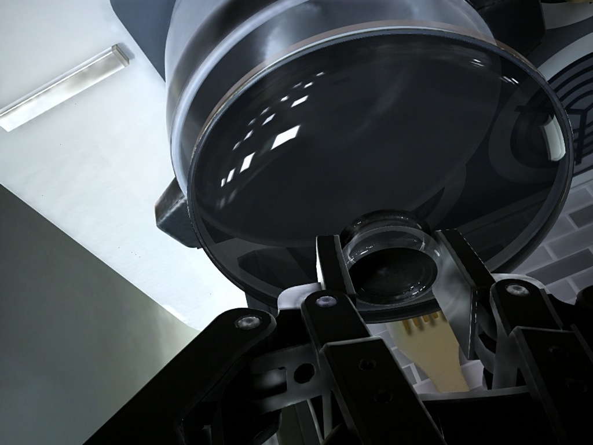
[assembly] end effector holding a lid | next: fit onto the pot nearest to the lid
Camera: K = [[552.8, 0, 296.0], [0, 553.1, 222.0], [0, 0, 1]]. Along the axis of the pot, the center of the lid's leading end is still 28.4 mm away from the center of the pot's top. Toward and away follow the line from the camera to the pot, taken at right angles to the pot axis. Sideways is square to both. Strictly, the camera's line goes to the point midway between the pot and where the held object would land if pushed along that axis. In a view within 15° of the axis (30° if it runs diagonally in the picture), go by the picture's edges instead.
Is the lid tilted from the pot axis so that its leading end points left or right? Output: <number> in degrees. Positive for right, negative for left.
10

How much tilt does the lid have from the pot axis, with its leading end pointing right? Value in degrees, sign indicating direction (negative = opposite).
10

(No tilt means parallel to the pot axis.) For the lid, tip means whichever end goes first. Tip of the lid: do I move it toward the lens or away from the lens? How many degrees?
Toward the lens, 9°

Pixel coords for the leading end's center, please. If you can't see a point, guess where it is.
(374, 195)

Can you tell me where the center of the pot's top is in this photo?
(343, 142)

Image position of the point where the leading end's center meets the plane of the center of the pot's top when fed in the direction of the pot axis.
(348, 139)
